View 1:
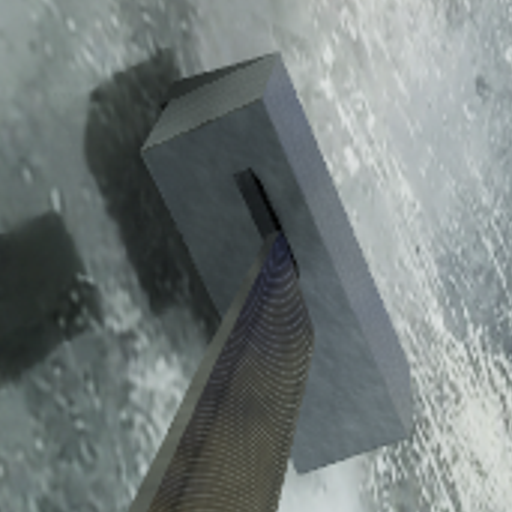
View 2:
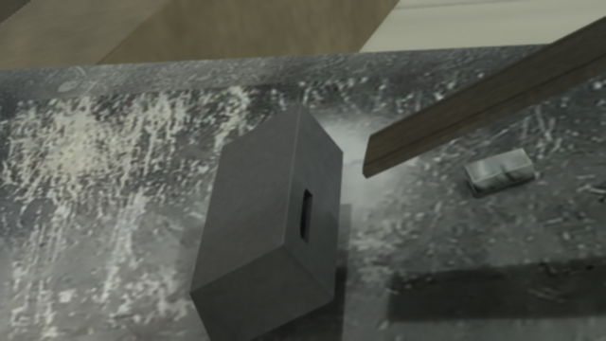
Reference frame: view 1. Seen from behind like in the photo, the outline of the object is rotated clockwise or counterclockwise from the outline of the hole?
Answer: clockwise
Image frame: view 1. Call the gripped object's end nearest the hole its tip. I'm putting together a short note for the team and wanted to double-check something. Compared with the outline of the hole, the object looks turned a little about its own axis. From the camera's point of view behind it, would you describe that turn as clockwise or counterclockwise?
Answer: Clockwise
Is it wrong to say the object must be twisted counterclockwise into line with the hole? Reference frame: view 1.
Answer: No
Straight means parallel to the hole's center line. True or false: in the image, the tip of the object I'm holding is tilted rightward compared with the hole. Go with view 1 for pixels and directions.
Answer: True
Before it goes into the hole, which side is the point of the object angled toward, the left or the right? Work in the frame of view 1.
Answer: It's angled toward the right.
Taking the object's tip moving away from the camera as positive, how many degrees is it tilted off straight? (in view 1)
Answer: 2°
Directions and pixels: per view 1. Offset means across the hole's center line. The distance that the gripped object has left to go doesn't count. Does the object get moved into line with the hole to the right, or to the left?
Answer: left
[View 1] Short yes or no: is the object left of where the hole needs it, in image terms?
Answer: No
